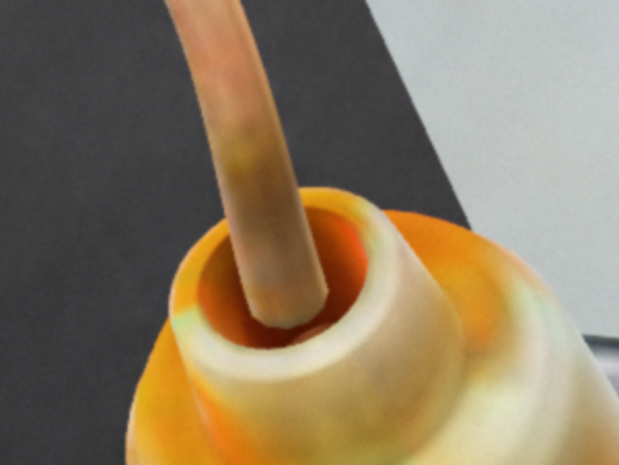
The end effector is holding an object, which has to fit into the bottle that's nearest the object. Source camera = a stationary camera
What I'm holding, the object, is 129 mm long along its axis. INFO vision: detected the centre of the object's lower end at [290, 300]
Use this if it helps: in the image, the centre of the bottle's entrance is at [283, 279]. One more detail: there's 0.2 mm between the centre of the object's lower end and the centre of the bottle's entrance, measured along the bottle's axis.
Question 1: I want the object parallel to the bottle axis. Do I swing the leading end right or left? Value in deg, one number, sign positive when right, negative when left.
2

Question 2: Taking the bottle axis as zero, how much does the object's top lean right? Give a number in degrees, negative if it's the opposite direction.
2

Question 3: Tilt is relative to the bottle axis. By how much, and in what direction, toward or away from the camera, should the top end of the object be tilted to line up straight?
4° away from the camera

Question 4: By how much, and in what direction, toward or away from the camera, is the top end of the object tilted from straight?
4° toward the camera

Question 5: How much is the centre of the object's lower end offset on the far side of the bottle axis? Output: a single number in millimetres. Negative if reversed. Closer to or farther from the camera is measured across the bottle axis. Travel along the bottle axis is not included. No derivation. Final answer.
-2.6

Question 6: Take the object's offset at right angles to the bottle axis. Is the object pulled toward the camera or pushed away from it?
pulled
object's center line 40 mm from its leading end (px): [167, 27]
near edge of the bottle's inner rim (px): [314, 339]
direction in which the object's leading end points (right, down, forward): [0.28, 0.59, 0.76]
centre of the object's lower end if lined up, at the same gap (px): [282, 277]
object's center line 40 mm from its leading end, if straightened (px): [140, 10]
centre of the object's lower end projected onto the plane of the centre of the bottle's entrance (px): [290, 301]
